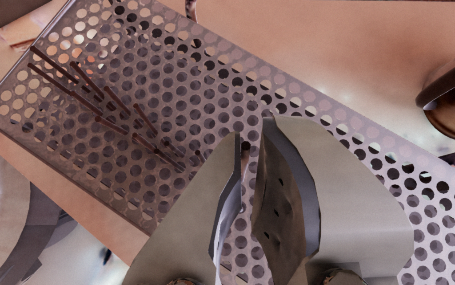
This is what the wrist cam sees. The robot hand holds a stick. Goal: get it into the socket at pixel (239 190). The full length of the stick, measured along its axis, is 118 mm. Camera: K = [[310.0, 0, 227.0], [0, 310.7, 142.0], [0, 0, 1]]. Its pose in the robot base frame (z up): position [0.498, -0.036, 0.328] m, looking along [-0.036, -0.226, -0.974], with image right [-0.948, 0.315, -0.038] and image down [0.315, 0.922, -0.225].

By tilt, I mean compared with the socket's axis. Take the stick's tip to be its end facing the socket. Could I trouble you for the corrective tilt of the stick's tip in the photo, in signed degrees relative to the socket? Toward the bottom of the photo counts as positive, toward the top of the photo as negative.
+2°
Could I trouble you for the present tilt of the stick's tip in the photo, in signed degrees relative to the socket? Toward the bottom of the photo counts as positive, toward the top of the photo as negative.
-2°
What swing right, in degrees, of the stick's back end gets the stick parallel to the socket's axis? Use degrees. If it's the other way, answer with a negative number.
0
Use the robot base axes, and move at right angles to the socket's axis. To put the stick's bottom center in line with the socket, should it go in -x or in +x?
+x
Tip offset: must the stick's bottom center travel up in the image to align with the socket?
no
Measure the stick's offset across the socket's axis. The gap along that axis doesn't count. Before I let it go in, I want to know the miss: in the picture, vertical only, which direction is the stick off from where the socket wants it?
Up
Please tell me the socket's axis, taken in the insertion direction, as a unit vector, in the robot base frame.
[0.00, 0.00, -1.00]
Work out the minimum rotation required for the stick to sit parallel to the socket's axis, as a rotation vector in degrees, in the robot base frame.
[2, 0, 0]
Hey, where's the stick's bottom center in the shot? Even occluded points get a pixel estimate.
(241, 180)
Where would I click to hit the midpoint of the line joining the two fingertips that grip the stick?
(244, 131)
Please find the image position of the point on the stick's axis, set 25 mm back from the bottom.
(241, 176)
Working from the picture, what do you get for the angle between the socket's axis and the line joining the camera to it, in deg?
4 degrees
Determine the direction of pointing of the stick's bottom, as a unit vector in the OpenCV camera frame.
[0.03, 0.20, 0.98]
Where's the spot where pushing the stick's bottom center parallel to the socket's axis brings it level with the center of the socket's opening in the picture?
(241, 180)
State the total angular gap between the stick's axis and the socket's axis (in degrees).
2 degrees
